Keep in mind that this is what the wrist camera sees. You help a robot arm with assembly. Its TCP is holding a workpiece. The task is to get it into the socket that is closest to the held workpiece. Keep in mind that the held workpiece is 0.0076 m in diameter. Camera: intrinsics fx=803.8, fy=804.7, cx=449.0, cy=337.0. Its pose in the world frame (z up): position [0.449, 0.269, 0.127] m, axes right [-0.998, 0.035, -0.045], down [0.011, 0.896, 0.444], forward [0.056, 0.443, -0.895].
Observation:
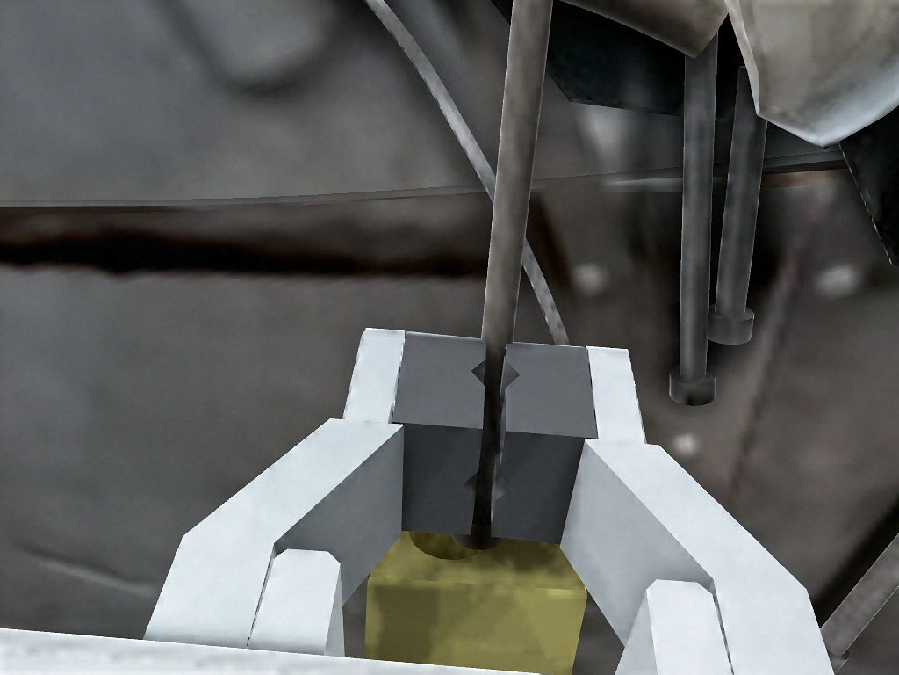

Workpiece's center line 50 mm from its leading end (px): (516,165)
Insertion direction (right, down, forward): [-0.08, 0.89, 0.45]
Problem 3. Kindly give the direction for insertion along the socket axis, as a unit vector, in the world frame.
[0.11, 0.99, 0.00]
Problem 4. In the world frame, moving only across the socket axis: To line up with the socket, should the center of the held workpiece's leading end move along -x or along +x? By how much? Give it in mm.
+x, 3.6 mm
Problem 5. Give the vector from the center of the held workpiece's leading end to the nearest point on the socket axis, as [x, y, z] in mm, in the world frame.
[3.6, -0.4, -3.4]
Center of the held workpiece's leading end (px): (476,530)
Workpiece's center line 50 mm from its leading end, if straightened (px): (519,163)
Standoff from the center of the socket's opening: 3.6 mm
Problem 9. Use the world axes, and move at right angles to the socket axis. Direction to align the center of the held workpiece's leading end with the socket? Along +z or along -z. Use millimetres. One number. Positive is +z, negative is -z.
-3.4
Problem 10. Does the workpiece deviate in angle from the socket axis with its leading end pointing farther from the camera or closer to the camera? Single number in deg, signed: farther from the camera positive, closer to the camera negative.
+1
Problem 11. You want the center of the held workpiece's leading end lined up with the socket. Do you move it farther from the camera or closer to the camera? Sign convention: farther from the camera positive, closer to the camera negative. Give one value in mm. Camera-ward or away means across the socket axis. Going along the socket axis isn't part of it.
+3.2
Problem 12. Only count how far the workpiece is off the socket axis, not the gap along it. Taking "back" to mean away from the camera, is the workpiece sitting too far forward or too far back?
too far forward
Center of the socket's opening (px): (448,531)
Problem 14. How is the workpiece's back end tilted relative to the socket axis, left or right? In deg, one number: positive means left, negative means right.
0
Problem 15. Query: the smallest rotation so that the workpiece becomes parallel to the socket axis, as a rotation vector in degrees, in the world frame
[1, 0, 0]
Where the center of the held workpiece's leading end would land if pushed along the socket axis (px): (474,550)
